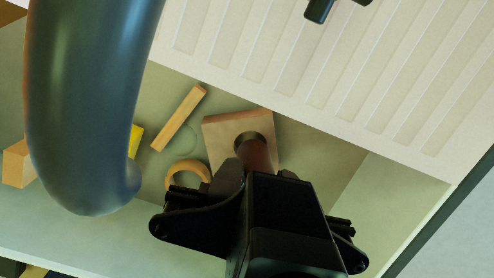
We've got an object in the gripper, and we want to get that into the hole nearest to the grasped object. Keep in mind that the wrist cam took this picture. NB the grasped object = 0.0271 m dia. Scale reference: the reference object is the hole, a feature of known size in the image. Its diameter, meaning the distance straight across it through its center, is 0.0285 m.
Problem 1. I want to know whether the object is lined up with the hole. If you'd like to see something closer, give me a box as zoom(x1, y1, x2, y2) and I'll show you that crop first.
zoom(200, 110, 300, 210)
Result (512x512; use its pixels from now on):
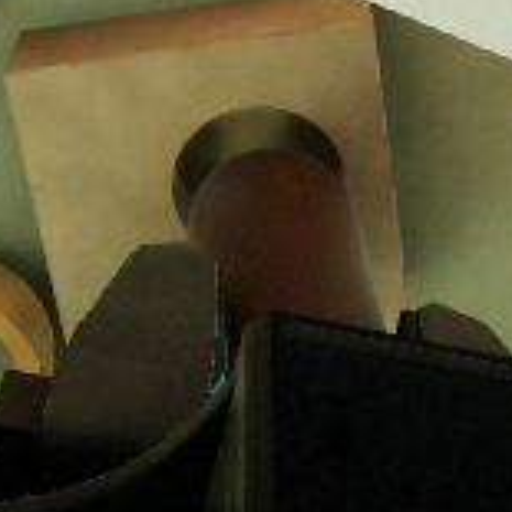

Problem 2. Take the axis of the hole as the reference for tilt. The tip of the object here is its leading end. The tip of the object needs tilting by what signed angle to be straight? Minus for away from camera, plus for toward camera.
+6°

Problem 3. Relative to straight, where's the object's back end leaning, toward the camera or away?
It's leaning toward the camera.

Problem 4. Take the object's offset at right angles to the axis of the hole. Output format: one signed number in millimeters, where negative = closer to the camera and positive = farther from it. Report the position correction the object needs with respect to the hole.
-4.5

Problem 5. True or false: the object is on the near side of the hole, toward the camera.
False

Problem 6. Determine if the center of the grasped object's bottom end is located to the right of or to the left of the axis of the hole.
Right
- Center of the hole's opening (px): (258,187)
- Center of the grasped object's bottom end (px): (272,226)
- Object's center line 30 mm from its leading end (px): (280,300)
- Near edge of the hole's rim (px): (256,106)
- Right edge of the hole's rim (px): (346,184)
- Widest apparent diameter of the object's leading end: 168 px
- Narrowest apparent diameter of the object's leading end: 157 px
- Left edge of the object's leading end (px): (187,229)
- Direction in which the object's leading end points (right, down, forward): [-0.02, -0.30, 0.95]
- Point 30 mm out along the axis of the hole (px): (260,275)
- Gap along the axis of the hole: 5.5 mm
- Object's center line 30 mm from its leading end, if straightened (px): (275,321)
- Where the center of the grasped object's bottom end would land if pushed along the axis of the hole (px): (271,211)
